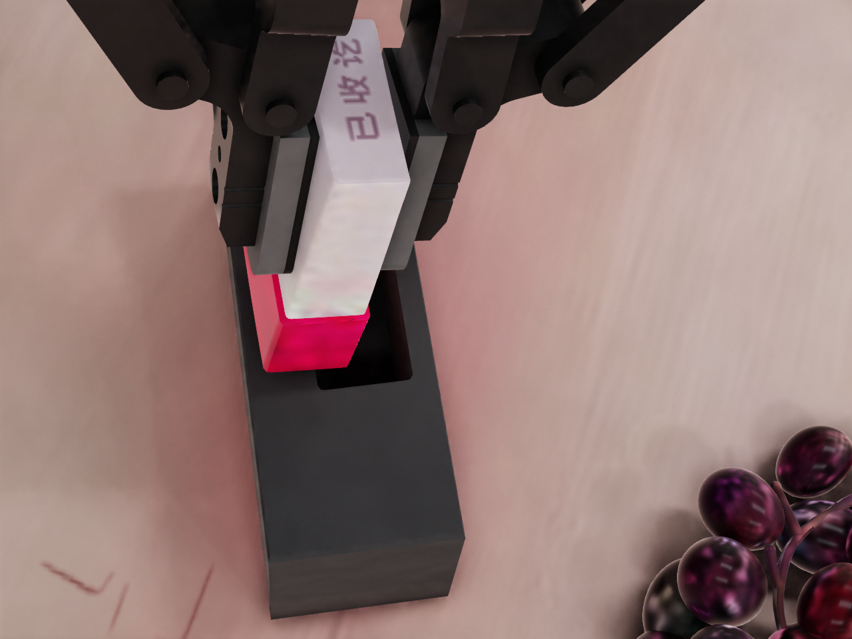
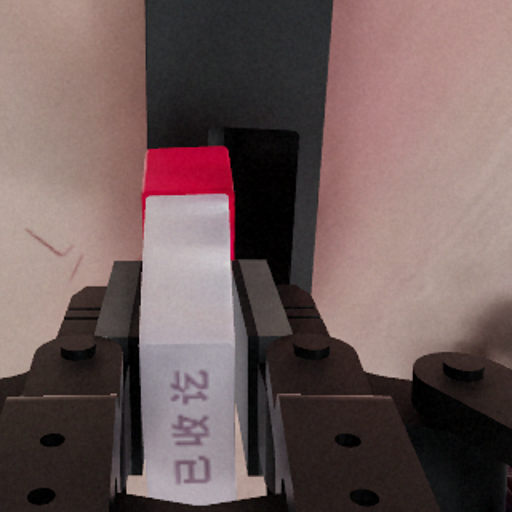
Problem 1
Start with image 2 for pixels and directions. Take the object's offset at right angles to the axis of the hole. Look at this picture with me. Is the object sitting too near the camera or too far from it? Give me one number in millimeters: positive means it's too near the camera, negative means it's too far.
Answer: -3.1 mm

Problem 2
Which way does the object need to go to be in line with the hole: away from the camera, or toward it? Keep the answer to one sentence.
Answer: It needs to go toward the camera.

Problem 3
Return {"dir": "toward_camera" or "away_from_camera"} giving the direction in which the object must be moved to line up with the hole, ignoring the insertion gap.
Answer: {"dir": "toward_camera"}

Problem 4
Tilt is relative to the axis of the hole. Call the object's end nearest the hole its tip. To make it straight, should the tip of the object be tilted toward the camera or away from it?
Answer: The tip should be tilted 3° toward the camera.

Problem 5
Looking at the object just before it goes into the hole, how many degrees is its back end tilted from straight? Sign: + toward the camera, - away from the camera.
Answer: +3°

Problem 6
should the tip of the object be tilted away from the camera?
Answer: no

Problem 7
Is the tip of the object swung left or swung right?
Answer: It's swung left.

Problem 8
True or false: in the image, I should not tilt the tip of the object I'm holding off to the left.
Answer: True

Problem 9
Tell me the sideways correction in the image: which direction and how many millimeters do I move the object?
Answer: Right, 12.3 mm

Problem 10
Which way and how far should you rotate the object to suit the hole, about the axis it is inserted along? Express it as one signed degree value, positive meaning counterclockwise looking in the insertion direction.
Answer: -2°
